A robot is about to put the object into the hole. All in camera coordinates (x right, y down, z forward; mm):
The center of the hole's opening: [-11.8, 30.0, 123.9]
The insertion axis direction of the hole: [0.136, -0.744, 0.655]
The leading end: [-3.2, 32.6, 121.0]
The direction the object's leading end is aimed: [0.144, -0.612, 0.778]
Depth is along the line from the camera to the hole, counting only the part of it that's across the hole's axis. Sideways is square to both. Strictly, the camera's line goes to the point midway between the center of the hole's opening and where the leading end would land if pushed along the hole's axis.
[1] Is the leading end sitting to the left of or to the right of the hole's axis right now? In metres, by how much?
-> 0.0089 m right
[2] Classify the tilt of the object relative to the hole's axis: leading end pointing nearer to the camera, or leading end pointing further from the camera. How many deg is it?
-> 10 degrees further
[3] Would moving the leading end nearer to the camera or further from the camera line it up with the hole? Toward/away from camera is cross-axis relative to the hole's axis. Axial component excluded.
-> further
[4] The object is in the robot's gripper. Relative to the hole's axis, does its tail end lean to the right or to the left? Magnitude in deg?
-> 2 degrees left
